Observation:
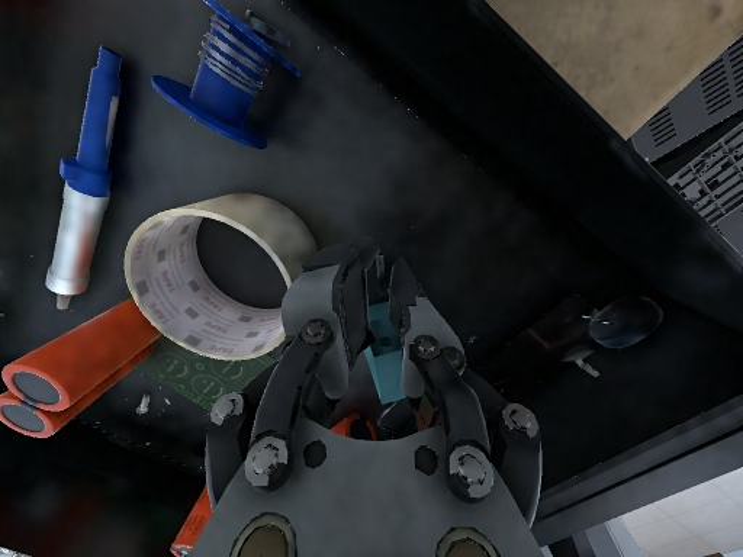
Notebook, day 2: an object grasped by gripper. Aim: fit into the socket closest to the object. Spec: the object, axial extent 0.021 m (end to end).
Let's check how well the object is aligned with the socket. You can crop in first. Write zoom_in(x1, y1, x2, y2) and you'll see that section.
zoom_in(320, 230, 470, 380)
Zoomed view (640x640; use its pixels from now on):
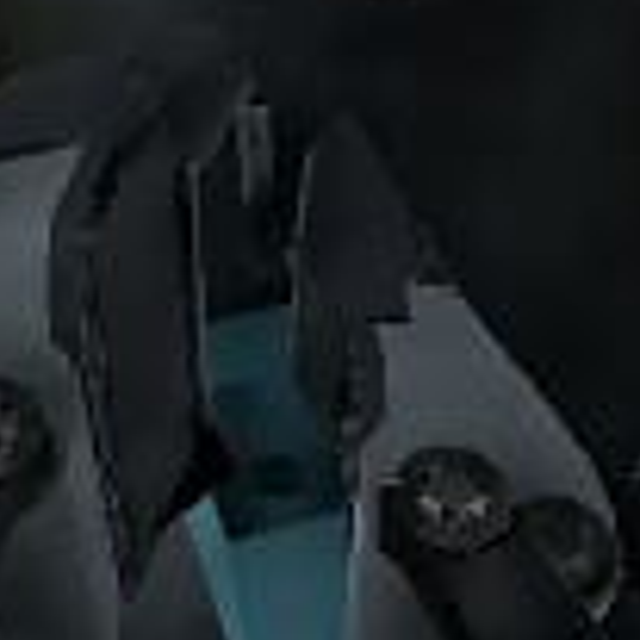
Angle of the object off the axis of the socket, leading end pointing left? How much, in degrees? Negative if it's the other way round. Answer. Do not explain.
1.3
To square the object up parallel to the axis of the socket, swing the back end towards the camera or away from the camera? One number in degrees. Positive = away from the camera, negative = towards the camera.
-4.4
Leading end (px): (270, 272)
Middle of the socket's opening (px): (279, 475)
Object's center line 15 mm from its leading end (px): (257, 152)
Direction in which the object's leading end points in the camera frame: [0.11, 0.93, 0.34]
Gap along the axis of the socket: 29.3 mm
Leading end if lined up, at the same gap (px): (251, 277)
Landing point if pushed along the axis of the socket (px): (296, 470)
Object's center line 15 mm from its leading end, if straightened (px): (254, 156)
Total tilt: 4.6°
